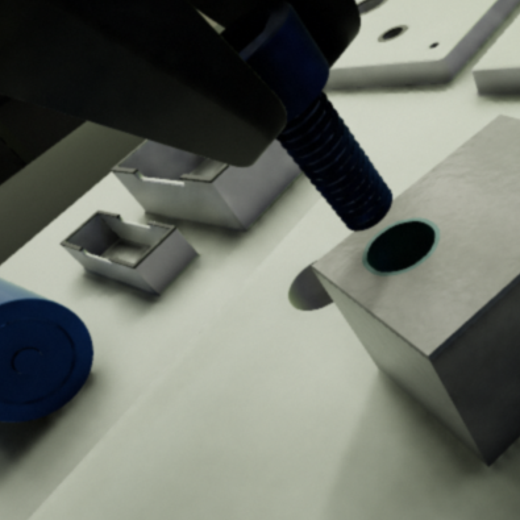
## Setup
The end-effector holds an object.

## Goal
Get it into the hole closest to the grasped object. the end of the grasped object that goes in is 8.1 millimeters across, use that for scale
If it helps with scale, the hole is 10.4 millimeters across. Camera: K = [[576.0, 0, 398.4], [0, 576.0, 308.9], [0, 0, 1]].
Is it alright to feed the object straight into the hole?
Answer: Not yet. Swing the object's tail end 7 deg to the right and 5 deg further from the camera, pivoting on its leading end. Shift the object 1.6 mm to the right and 4.3 mm nearer to the camera. Then guide it straight in.
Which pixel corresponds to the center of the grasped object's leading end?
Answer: (369,210)
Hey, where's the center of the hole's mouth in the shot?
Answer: (400,245)
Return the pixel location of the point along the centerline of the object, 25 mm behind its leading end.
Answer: (260,63)
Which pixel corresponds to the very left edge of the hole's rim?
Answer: (367,262)
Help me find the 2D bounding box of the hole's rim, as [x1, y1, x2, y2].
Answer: [366, 221, 435, 272]
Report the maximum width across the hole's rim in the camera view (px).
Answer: 73 px
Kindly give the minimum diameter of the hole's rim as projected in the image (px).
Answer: 43 px
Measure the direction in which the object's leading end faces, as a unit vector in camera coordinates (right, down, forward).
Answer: [0.45, 0.54, 0.71]
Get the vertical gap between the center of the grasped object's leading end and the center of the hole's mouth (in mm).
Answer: 4.9 mm
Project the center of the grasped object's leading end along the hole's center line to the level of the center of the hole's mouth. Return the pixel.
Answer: (382,235)
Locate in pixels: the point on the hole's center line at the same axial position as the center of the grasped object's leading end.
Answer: (387,220)
